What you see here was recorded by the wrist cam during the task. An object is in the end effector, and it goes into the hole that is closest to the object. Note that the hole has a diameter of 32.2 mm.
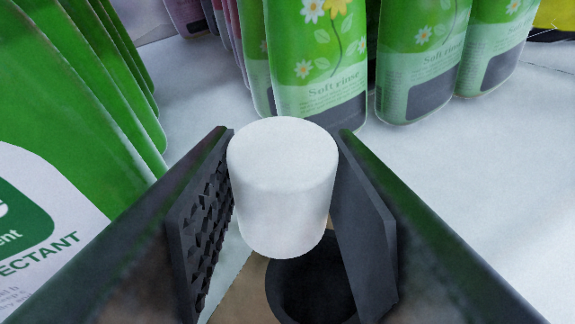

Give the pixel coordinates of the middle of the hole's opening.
(318, 275)

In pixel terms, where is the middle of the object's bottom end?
(282, 218)

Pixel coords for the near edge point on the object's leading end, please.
(291, 259)

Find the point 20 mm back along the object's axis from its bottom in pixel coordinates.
(282, 181)

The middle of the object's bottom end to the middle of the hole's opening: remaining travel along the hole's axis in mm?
15.9 mm

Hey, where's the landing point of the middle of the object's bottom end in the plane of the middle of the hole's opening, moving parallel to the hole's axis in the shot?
(289, 242)

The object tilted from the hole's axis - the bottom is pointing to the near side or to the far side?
far side

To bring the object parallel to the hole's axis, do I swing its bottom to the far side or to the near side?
near side

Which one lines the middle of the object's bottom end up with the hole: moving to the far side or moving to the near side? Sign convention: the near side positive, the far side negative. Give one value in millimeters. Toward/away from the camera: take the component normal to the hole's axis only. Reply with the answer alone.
15.9

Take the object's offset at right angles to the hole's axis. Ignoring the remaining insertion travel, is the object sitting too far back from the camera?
Yes.
